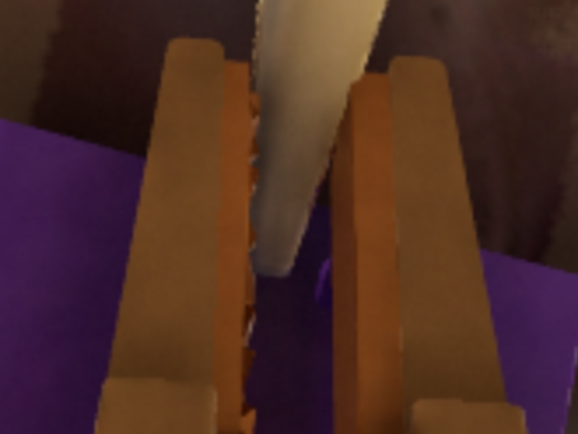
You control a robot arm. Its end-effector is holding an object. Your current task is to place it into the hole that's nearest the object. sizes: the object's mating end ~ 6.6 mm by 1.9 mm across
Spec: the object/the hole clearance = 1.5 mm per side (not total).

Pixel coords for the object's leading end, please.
(261, 267)

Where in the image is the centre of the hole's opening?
(374, 294)

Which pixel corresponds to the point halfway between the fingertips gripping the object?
(297, 116)

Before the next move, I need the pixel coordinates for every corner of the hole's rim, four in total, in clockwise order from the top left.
(324, 254), (435, 284), (424, 335), (311, 305)

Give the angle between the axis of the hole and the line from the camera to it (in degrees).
29

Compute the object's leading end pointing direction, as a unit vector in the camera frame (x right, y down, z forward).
[-0.17, 0.80, 0.58]

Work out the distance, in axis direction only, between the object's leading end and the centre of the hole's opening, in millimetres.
3

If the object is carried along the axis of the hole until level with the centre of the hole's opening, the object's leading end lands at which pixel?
(257, 285)

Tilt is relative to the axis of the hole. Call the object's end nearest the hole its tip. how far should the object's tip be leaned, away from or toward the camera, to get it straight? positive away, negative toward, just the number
+18°

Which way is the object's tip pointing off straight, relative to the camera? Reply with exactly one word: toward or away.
toward

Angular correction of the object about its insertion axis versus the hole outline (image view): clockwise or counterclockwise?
clockwise

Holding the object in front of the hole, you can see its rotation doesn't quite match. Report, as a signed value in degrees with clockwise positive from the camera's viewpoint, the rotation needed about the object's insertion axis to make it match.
+9 degrees
